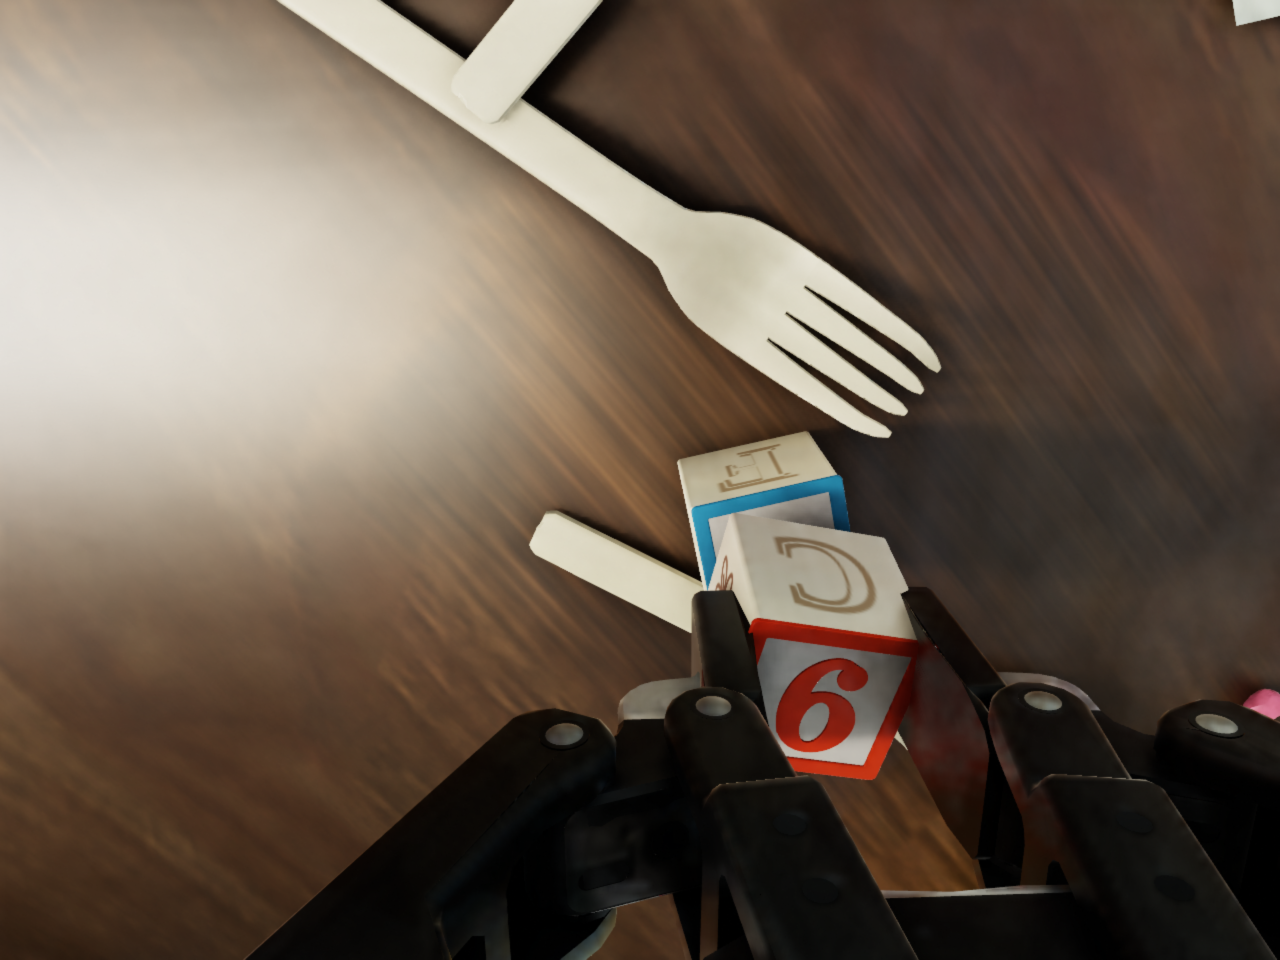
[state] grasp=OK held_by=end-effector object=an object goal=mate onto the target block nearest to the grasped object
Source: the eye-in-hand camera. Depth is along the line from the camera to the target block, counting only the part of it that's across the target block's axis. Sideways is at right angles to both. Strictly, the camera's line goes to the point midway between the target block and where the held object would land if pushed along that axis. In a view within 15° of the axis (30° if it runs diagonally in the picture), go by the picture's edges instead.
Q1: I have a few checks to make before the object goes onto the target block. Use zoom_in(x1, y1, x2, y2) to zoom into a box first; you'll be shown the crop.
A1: zoom_in(590, 410, 930, 750)
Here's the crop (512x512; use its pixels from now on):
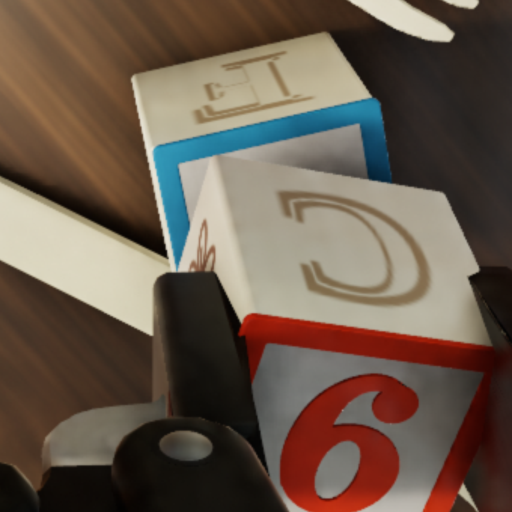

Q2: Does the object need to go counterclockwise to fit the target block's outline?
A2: Yes

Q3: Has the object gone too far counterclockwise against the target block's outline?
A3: No

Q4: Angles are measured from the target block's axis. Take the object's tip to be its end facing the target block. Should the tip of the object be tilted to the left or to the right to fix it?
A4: The tip should be tilted to the left.

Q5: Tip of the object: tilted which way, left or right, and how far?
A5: 5° to the right

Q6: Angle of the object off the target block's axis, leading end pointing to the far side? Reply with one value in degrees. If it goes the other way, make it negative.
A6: -11

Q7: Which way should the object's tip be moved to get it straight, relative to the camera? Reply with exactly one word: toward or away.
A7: away

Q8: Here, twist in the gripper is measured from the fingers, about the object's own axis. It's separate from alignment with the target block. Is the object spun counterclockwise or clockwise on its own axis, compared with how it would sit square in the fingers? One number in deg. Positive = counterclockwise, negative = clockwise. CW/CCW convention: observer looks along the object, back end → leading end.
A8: -11

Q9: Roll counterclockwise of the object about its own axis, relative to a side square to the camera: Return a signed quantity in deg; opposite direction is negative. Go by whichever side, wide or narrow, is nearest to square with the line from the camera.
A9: -27

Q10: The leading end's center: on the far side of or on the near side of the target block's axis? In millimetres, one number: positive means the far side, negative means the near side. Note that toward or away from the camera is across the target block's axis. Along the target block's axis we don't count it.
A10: 3

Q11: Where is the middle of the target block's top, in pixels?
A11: (282, 227)

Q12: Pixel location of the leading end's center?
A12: (295, 271)

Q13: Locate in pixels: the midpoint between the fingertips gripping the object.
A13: (329, 347)

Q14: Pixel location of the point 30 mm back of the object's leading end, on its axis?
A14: (337, 442)

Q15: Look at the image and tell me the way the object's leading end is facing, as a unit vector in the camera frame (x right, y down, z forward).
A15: [-0.02, -0.50, 0.87]

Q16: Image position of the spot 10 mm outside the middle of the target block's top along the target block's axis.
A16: (295, 259)

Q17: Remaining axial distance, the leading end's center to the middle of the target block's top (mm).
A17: 8 mm

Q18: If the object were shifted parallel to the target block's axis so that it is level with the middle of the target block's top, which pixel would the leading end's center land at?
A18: (285, 246)
